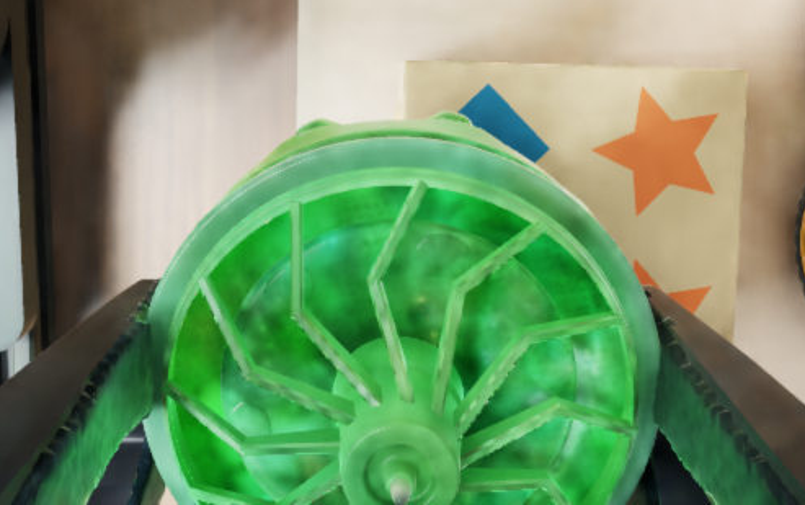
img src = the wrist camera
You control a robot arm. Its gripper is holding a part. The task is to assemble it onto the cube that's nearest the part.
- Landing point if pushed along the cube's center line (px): (392, 261)
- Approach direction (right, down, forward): [0.04, -0.06, 1.00]
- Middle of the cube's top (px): (569, 235)
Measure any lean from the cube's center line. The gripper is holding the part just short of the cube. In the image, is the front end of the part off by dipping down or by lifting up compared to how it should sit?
up
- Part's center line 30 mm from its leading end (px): (399, 447)
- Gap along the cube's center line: 21.3 mm
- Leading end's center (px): (394, 302)
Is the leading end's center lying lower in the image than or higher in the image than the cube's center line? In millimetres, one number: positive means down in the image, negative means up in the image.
+4.1
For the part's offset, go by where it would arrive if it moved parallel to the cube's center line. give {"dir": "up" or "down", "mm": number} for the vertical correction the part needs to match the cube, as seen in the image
{"dir": "up", "mm": 4.1}
